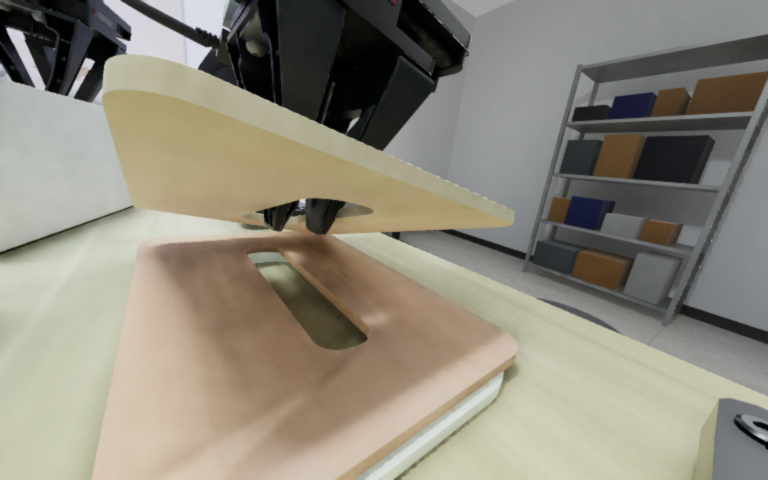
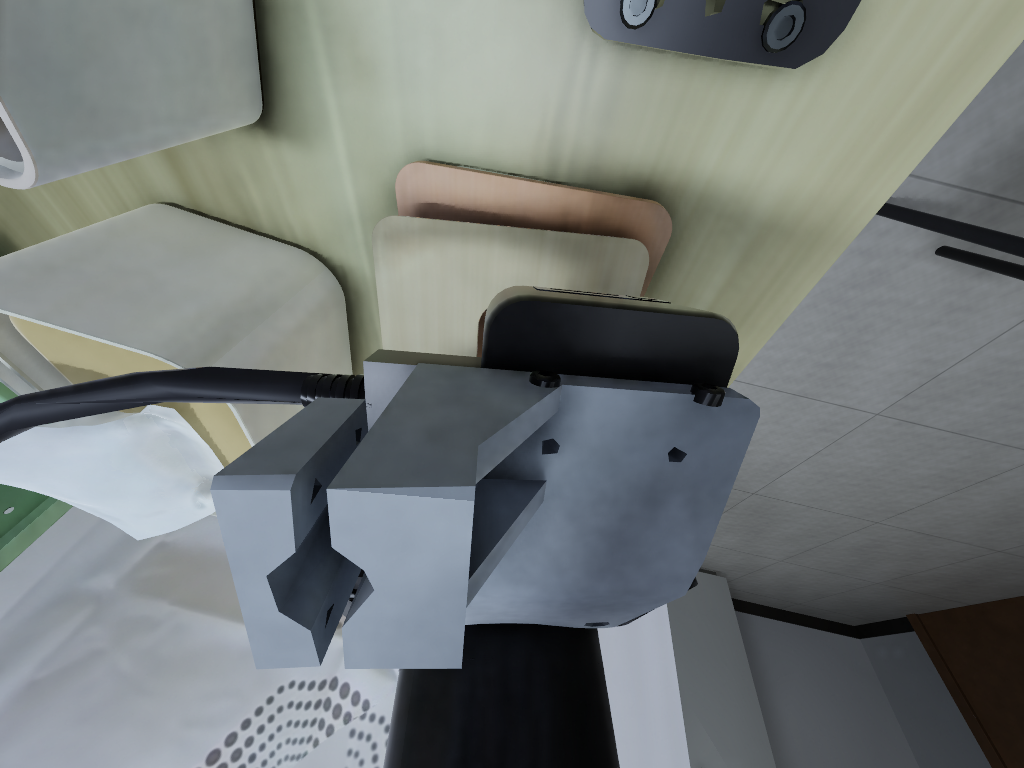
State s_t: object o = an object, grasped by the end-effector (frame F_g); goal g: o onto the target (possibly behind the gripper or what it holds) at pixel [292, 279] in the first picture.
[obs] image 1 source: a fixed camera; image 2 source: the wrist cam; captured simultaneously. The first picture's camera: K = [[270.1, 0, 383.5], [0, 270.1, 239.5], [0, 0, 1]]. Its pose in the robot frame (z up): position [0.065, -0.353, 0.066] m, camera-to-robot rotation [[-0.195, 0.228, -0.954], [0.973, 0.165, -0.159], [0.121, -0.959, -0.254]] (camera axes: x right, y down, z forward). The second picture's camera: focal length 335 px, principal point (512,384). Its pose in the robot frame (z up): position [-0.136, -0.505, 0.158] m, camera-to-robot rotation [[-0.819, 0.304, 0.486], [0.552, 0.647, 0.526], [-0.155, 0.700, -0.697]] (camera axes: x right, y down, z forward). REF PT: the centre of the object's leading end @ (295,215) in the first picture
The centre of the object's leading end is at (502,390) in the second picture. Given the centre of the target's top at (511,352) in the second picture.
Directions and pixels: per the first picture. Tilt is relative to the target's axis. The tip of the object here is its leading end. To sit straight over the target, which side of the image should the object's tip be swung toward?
Right

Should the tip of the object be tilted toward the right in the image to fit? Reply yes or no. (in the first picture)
yes

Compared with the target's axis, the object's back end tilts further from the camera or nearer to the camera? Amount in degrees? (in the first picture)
19° further

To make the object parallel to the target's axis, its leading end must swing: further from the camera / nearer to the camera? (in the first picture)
Further

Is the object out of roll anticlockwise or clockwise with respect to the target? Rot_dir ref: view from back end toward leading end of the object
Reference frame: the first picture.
Anticlockwise

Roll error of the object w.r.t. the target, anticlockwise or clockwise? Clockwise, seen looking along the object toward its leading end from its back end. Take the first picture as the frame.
Anticlockwise
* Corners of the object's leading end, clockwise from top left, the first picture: (89,63), (522,226), (321,234), (132,207)
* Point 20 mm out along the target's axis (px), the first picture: (293,239)
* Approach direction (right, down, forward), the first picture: [-0.12, 0.96, 0.25]
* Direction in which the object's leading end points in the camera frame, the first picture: [-0.08, 0.99, -0.08]
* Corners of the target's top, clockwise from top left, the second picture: (390,156), (685,207), (573,453), (424,424)
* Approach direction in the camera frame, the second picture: [0.15, -0.70, 0.70]
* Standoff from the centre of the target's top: 31.6 mm
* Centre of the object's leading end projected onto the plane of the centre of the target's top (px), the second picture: (511,352)
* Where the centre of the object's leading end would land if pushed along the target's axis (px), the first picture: (292,279)

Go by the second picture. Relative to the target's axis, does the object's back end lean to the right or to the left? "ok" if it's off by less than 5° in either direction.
Right

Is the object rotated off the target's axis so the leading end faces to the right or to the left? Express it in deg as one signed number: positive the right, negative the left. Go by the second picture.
-9
